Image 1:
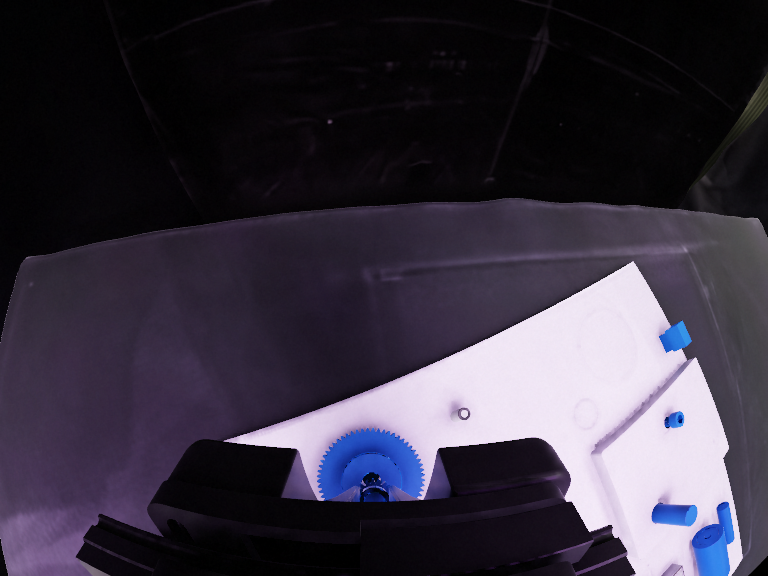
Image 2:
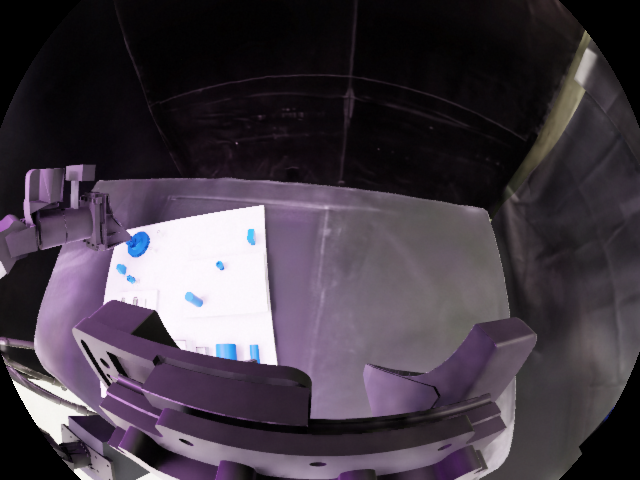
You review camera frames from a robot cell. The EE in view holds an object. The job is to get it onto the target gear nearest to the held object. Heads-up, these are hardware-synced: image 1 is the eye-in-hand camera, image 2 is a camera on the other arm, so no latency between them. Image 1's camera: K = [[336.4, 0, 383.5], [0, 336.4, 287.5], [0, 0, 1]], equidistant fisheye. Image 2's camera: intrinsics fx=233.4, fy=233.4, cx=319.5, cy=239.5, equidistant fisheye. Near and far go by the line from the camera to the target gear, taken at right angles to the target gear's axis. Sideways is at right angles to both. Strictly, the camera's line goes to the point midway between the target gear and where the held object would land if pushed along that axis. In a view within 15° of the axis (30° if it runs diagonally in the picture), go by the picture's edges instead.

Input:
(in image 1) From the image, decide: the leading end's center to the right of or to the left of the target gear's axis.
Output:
right

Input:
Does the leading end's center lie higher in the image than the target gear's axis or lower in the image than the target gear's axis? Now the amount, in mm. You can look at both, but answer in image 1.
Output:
8 mm lower

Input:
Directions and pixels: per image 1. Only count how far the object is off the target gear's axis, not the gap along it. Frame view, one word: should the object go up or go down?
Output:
up
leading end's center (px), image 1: (373, 497)
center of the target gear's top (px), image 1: (371, 481)
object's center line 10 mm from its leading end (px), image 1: (374, 500)
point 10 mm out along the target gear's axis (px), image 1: (372, 484)
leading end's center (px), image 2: (131, 242)
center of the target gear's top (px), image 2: (134, 240)
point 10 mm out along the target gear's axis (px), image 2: (131, 238)
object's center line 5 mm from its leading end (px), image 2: (130, 241)
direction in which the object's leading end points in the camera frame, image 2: [-0.02, 0.54, 0.84]

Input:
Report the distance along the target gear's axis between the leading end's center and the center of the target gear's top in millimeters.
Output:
Unclear at this size: roughly 4 to 24 mm. A closer look would settle it.
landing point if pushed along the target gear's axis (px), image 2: (133, 243)
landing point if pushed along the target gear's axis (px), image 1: (373, 495)

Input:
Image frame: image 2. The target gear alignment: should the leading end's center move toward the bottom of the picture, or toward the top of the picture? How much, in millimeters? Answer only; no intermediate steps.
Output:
8 mm up

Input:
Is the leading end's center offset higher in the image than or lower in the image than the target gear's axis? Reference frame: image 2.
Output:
lower
